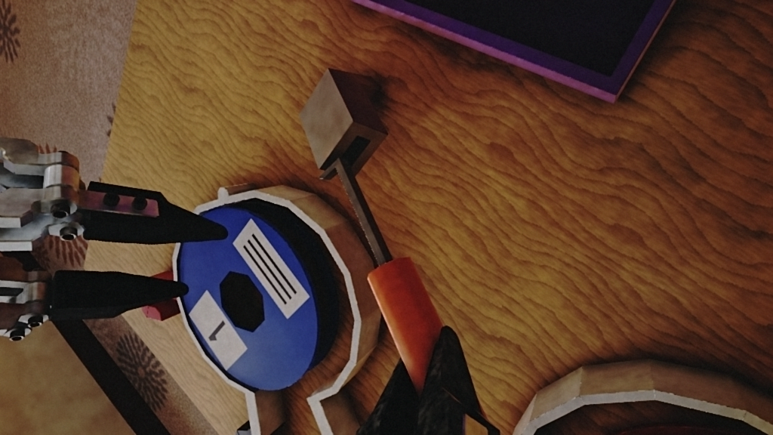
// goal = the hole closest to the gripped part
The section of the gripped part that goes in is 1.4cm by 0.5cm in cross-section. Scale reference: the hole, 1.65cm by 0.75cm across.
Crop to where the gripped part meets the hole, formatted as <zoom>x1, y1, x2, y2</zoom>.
<zoom>260, 120, 430, 290</zoom>
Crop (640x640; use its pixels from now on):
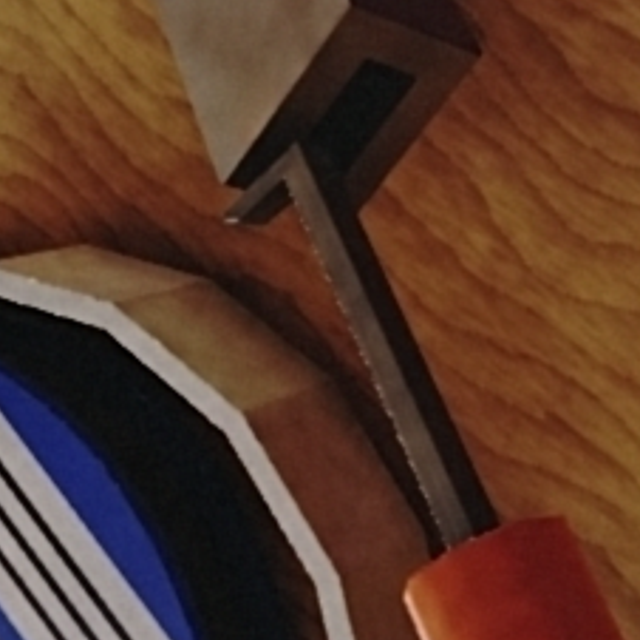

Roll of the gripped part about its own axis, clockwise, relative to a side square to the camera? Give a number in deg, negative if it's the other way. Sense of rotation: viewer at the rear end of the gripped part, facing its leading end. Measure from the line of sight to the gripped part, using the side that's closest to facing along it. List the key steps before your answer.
Across its leading end, its midline runs from (233, 214) to (312, 141)
Square to the camera, that would run from (215, 203) to (329, 154)
So it's rolled about 36° counterclockwise
Answer: -36

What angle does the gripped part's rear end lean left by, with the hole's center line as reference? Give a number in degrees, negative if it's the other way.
-2

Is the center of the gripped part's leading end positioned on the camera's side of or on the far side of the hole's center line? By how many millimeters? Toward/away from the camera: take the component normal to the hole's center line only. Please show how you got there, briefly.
Leading end at (272, 178), hole at (352, 121)
Gap along the axis ≈ 1.7 mm
Pushed straight in, it lands at (268, 168)
Its miss has a component of 11.0 px away from the camera
Scale that way ≈ 6.27 px/mm
Offset = 11.0 / 6.27 = 1.8 mm
Answer: Far side, 1.8 mm

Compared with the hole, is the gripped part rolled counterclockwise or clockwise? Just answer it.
Clockwise

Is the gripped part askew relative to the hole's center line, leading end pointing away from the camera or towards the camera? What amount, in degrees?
Towards, 15°

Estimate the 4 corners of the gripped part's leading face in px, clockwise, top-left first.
(218, 211), (297, 138), (327, 145), (249, 216)

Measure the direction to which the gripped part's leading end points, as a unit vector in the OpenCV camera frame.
[-0.41, -0.85, 0.33]
